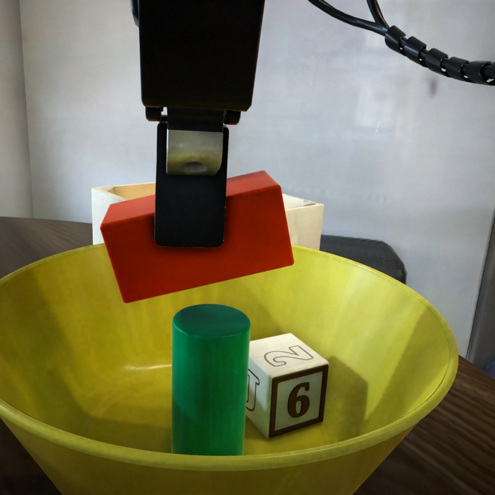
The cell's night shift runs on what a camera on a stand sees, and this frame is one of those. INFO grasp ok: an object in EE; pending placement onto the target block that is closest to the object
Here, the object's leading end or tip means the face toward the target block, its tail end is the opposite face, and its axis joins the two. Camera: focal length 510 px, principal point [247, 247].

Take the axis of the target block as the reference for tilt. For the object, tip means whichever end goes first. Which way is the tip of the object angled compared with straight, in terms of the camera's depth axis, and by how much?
Away from the camera, 2°
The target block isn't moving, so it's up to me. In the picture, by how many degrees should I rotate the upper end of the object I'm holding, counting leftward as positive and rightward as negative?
-15°
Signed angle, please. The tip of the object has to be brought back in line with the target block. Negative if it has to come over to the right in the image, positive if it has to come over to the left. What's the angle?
15°
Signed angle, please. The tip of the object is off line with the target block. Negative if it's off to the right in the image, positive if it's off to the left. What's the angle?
-15°
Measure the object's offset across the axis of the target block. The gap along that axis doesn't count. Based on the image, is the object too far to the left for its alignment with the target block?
Yes
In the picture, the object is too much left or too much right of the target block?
Too much left
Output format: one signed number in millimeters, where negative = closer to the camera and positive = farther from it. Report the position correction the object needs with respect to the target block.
-7.1
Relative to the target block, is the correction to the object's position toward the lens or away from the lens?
Toward the lens
